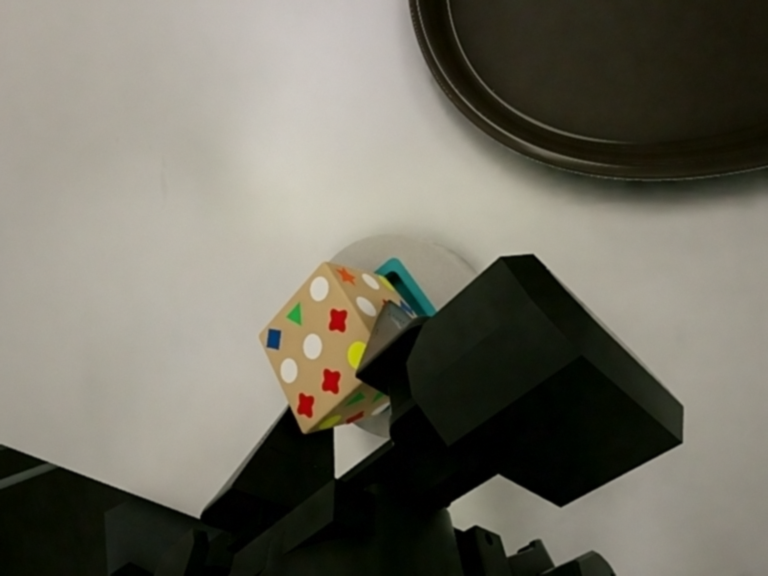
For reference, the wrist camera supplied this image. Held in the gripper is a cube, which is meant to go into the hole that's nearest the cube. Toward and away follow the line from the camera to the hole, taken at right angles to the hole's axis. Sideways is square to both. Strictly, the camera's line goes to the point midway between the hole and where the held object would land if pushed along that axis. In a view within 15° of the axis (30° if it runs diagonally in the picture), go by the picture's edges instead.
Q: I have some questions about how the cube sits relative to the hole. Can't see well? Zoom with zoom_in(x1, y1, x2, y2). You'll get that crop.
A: zoom_in(300, 230, 540, 470)
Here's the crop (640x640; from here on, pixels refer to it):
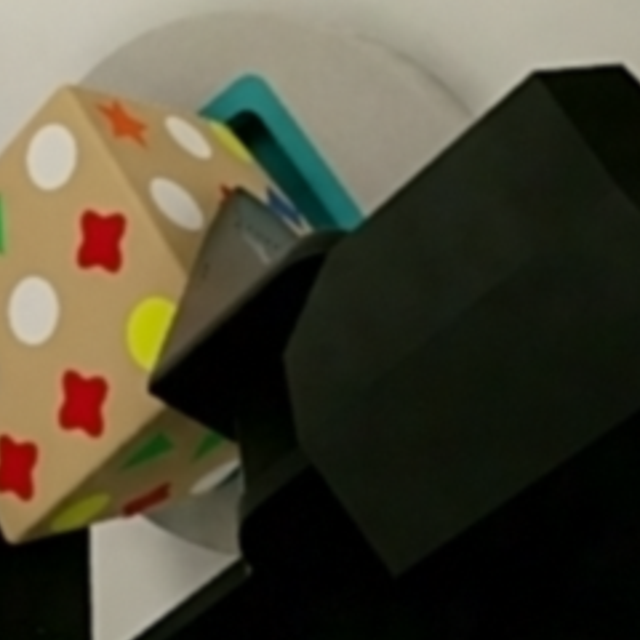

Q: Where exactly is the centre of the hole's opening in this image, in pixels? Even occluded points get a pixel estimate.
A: [228, 285]

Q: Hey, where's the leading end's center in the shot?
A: [219, 305]

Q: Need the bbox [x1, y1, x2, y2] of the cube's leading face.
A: [81, 123, 389, 494]

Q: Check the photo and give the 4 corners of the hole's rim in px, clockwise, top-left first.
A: [73, 253], [246, 97], [411, 323], [210, 467]

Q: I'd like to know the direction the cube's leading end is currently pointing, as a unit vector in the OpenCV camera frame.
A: [0.55, 0.11, 0.83]

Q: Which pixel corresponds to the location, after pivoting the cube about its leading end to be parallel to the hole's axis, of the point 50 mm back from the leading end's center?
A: [85, 355]

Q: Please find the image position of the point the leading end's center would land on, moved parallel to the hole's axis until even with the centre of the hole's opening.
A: [233, 300]

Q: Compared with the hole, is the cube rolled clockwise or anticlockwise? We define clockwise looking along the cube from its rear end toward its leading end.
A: Anticlockwise

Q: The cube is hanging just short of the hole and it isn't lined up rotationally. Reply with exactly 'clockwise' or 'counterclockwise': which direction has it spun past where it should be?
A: counterclockwise

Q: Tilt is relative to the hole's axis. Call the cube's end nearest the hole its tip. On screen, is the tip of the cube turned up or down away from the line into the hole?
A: down

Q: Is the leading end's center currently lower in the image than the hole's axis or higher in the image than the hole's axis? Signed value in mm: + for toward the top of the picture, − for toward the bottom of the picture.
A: -3.5

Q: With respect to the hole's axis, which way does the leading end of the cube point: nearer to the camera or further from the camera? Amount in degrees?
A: Nearer, 3°
